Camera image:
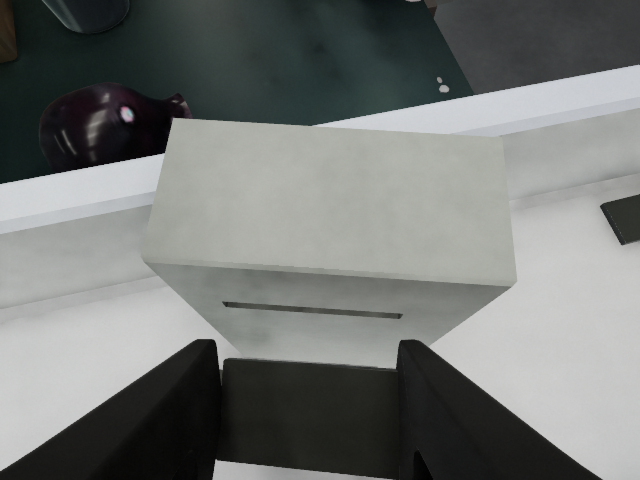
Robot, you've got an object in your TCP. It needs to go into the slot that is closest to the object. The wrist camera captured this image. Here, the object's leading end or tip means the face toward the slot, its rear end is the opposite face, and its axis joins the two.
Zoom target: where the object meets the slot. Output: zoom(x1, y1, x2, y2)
zoom(80, 90, 470, 480)
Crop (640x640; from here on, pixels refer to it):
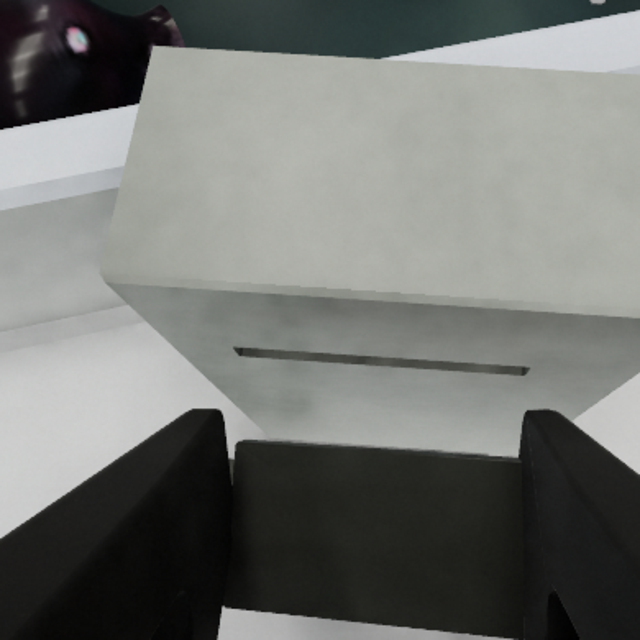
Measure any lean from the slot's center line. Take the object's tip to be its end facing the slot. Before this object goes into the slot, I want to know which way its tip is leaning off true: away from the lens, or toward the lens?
Toward the lens
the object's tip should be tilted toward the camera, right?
no
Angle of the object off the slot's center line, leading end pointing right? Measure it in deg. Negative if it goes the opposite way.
-2
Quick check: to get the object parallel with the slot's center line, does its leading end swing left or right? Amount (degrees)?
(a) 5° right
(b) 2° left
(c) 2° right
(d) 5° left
c
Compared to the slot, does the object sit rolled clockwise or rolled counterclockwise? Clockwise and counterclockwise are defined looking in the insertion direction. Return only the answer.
counterclockwise
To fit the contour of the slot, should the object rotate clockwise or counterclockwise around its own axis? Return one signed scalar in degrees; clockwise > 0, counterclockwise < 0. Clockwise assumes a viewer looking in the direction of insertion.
9
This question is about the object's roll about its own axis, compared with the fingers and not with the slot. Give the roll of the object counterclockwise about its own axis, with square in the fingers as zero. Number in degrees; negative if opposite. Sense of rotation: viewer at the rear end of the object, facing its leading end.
10
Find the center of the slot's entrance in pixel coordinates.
[381, 361]
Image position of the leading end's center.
[379, 449]
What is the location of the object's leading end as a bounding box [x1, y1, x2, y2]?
[234, 438, 528, 461]
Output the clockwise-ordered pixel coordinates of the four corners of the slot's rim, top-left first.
[231, 346], [531, 367], [524, 375], [239, 356]
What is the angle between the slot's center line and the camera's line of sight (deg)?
76°
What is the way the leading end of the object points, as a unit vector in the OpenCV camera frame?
[0.05, -0.99, 0.16]
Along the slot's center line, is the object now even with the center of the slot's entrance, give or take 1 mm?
no
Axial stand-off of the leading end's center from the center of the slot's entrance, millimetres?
8 mm
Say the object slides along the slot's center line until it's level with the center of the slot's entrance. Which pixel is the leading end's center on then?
[385, 362]
